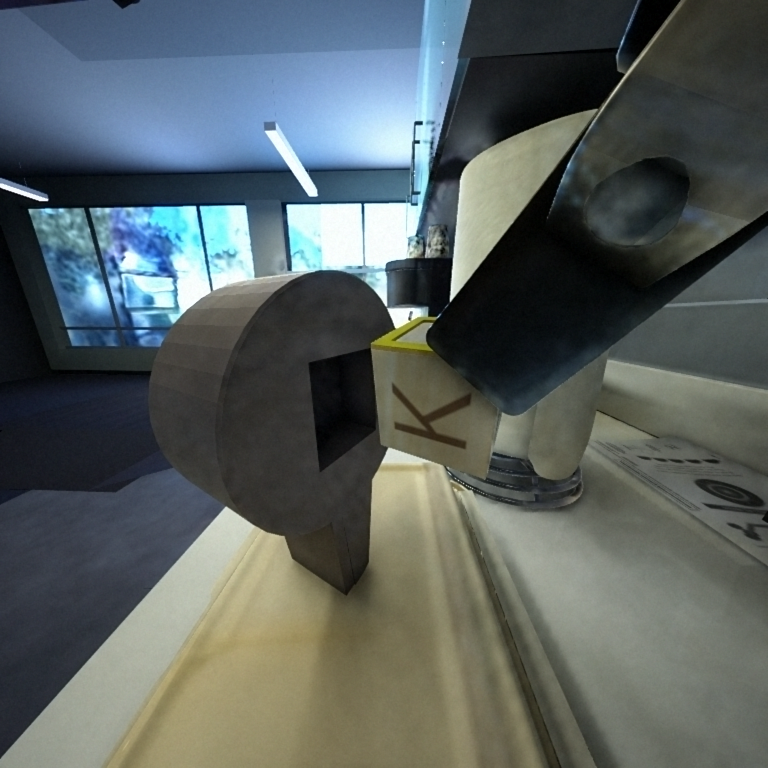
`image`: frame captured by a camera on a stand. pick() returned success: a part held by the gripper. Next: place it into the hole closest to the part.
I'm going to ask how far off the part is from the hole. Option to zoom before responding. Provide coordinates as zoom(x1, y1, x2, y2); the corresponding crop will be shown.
zoom(160, 200, 530, 570)
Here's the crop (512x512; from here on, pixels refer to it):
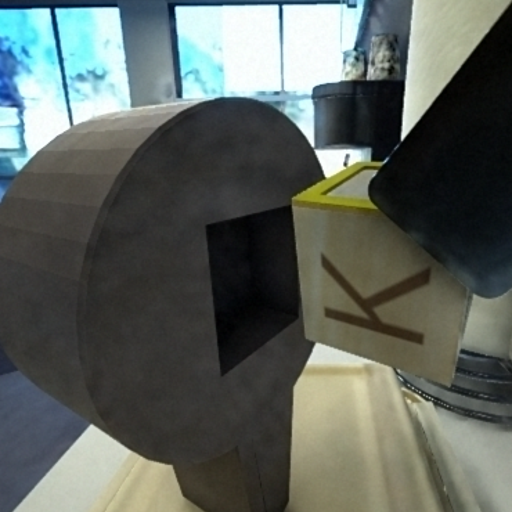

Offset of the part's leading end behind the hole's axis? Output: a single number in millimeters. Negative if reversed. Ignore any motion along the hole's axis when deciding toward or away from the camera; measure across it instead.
1.4

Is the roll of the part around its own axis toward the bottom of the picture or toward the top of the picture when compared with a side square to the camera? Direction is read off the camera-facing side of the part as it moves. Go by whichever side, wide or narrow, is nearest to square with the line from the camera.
Down

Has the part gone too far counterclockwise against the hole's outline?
Yes

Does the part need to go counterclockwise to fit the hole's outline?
No

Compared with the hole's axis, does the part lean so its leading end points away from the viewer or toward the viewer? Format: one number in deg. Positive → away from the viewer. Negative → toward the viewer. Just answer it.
-1

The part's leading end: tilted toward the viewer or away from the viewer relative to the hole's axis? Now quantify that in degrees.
Toward, 1 degree

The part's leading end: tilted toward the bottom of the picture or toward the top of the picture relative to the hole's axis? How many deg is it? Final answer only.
Up, 2 degrees

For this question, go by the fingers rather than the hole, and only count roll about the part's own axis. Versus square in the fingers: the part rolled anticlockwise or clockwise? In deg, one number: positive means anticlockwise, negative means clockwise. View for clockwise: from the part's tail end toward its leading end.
14

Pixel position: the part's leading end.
[332, 245]

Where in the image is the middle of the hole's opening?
[262, 281]

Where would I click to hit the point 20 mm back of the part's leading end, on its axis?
[424, 262]

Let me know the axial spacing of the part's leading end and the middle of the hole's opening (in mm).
16.0 mm

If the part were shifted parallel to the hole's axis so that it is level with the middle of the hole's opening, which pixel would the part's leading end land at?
[273, 237]
